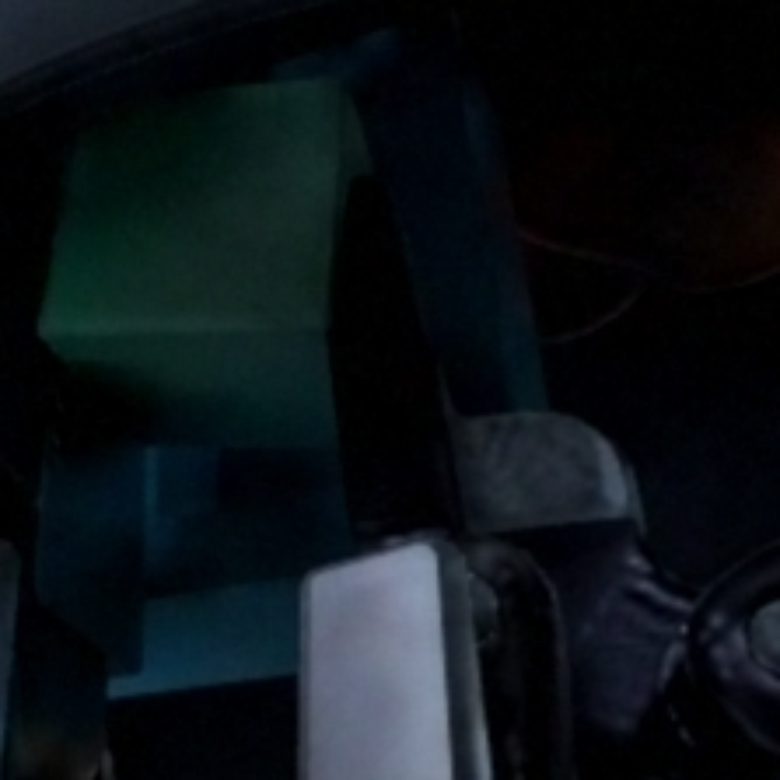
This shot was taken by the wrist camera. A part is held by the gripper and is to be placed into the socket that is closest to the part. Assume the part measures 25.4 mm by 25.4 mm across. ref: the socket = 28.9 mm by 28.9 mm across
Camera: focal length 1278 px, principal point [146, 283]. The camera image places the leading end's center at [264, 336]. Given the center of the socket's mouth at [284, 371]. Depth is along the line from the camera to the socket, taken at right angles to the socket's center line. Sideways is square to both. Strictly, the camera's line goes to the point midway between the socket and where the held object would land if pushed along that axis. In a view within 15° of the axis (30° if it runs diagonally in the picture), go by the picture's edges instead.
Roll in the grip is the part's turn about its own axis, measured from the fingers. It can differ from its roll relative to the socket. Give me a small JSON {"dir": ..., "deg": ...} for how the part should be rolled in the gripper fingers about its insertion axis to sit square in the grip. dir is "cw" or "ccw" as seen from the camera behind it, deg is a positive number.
{"dir": "ccw", "deg": 10}
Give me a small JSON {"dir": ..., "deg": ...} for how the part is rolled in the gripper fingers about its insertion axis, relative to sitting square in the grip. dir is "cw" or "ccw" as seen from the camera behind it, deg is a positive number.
{"dir": "cw", "deg": 10}
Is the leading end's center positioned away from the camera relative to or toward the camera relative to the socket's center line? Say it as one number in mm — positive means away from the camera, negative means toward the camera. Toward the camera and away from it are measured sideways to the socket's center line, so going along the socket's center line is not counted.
1.6
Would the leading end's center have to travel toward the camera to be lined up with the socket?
yes
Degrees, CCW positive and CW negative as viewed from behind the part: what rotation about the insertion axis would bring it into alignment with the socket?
8°
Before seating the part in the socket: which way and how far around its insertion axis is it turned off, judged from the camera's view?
clockwise 8°
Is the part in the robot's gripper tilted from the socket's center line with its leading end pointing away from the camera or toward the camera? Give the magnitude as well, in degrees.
away, 9 degrees
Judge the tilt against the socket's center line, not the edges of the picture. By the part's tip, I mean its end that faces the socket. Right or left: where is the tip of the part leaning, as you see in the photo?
left
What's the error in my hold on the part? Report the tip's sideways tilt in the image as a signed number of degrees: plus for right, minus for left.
-4°
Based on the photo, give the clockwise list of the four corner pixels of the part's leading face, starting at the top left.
[164, 238], [394, 224], [381, 451], [131, 450]
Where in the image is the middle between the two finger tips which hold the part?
[210, 252]
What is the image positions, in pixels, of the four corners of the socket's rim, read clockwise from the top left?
[164, 293], [408, 228], [433, 467], [154, 520]
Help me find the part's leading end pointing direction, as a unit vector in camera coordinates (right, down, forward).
[0.32, 0.50, 0.80]
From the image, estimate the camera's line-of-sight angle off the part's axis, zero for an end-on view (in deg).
32 degrees
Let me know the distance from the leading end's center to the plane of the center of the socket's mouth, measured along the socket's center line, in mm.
4.5 mm
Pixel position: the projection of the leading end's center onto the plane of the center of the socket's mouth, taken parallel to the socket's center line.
[281, 358]
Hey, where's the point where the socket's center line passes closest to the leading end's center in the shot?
[268, 348]
